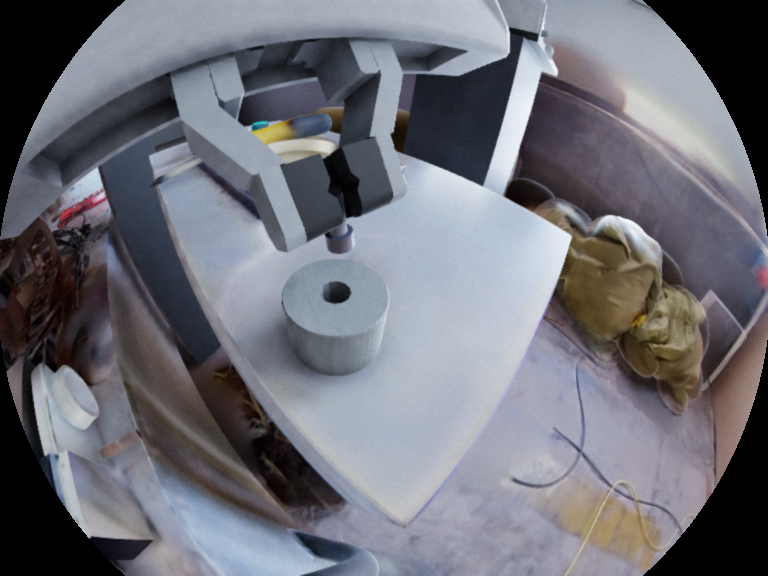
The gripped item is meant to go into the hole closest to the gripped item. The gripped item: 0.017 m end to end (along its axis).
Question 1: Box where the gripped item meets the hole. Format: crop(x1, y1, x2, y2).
crop(270, 160, 440, 330)
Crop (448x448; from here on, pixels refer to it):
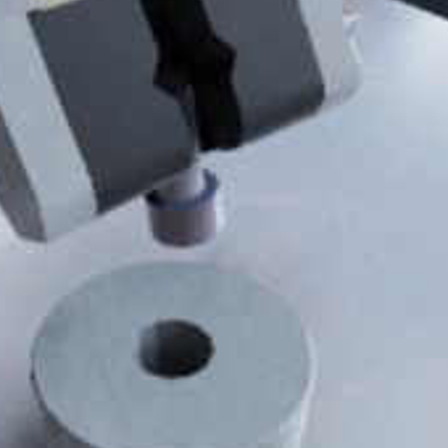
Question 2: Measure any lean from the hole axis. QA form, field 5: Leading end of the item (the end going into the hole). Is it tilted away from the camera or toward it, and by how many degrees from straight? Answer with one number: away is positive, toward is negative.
3°
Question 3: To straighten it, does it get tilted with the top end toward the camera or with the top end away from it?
Top away
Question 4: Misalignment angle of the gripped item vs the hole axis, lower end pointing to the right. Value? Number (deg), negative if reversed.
9
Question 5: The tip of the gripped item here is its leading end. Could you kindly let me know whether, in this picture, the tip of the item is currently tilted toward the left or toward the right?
The tip is tilted toward the right.
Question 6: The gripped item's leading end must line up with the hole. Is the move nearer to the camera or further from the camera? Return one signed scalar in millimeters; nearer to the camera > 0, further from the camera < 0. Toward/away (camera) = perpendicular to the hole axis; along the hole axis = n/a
4
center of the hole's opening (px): (172, 348)
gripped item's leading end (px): (186, 224)
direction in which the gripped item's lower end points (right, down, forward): [0.02, 0.67, 0.74]
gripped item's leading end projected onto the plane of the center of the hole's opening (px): (183, 327)
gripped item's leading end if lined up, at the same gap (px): (173, 243)
